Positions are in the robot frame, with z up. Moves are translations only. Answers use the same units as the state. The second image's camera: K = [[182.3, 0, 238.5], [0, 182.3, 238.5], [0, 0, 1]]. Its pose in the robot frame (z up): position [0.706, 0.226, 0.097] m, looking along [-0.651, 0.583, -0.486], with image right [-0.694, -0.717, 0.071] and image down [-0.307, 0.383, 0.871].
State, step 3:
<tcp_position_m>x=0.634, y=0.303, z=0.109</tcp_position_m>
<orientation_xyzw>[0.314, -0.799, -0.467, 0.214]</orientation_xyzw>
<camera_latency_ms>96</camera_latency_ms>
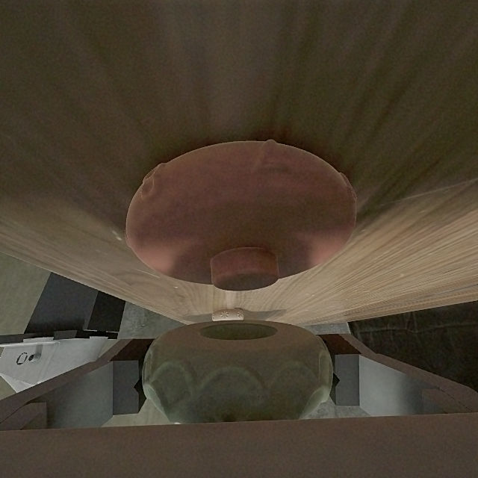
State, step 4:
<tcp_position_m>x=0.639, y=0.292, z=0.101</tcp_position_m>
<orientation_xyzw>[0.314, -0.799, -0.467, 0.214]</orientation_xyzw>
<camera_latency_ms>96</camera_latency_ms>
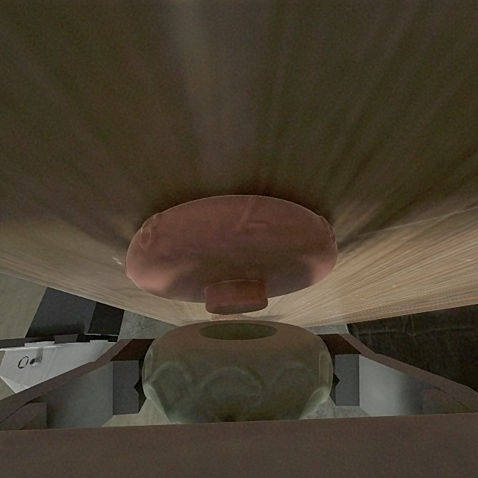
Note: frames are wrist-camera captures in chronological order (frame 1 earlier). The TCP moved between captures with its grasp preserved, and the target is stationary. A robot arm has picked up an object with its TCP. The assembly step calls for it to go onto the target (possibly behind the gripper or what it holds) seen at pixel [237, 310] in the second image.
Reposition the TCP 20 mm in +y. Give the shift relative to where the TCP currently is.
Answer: x=0.000, y=0.020, z=0.000
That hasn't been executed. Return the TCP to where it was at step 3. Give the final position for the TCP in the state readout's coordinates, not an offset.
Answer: x=0.634, y=0.303, z=0.109
